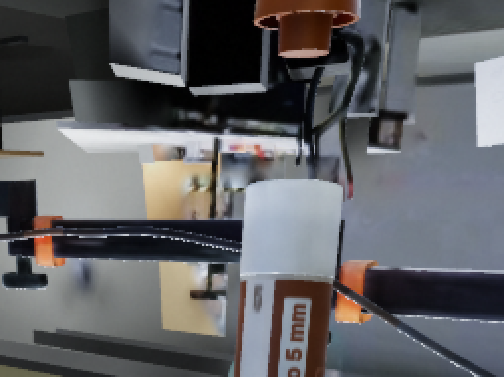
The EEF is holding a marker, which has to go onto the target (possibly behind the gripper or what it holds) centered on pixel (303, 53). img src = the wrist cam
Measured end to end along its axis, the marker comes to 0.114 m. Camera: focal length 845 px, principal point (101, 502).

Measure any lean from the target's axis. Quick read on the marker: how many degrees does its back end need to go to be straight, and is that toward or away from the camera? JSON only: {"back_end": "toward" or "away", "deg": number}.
{"back_end": "away", "deg": 10}
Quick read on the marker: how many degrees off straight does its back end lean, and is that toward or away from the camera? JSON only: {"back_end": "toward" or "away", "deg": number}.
{"back_end": "toward", "deg": 10}
